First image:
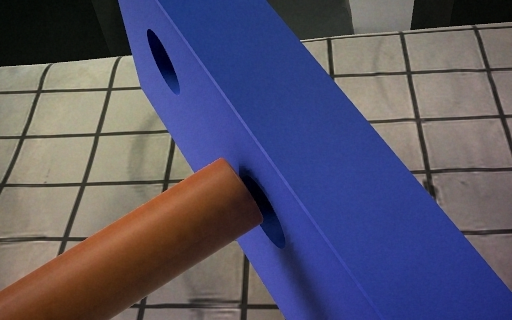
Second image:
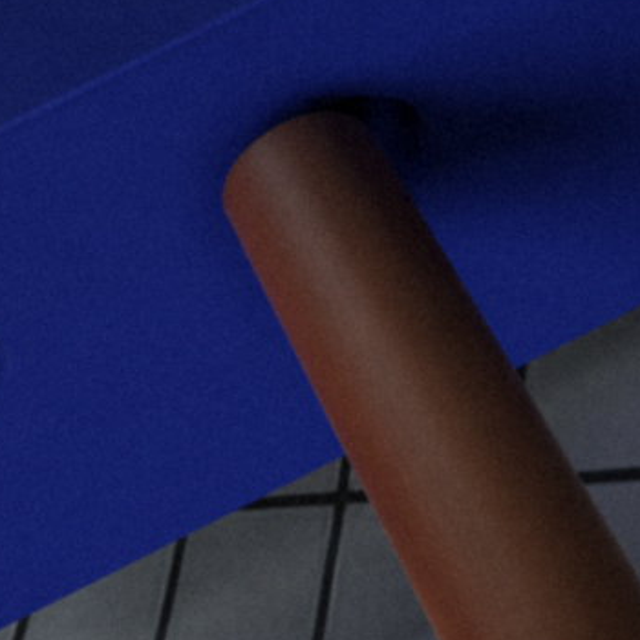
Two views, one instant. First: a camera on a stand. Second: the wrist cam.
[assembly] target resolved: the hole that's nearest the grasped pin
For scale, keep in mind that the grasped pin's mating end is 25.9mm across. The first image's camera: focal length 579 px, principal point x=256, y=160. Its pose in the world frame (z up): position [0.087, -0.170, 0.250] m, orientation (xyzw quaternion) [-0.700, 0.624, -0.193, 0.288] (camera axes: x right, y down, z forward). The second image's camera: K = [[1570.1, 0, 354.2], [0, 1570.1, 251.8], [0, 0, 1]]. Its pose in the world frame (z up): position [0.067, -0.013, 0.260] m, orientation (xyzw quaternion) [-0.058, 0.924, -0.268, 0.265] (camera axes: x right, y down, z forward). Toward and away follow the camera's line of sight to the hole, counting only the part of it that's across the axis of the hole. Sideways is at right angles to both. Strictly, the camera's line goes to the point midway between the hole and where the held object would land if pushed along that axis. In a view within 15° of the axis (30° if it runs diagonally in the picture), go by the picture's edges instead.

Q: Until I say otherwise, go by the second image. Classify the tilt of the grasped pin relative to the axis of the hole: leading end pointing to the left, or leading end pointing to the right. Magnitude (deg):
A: left, 0.7 degrees

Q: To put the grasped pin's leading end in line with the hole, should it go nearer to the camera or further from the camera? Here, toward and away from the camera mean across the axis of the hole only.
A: further

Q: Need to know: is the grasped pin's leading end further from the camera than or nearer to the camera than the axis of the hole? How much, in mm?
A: nearer, 7.6 mm

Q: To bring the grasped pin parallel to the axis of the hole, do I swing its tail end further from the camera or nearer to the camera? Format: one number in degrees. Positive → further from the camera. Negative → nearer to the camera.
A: -7.9
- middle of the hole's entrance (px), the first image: x=263, y=212
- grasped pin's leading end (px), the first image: x=243, y=188
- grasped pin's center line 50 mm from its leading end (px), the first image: x=112, y=270
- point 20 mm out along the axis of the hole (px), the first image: x=211, y=239
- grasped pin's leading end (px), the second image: x=297, y=171
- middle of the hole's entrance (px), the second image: x=349, y=167
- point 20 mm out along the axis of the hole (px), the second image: x=394, y=247
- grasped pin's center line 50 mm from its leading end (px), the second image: x=434, y=419
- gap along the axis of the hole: 3.0 mm
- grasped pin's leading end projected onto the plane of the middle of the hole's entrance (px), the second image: x=291, y=159
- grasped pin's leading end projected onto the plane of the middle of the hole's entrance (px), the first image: x=251, y=184
